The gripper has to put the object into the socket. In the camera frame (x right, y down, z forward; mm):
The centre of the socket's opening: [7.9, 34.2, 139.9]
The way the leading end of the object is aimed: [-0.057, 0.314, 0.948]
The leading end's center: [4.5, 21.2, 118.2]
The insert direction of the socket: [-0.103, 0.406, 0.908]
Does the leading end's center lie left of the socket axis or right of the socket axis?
Left

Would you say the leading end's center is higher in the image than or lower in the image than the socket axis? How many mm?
3 mm higher

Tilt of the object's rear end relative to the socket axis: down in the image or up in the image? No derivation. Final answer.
Down

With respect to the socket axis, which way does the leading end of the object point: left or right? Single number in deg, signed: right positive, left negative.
+2.7
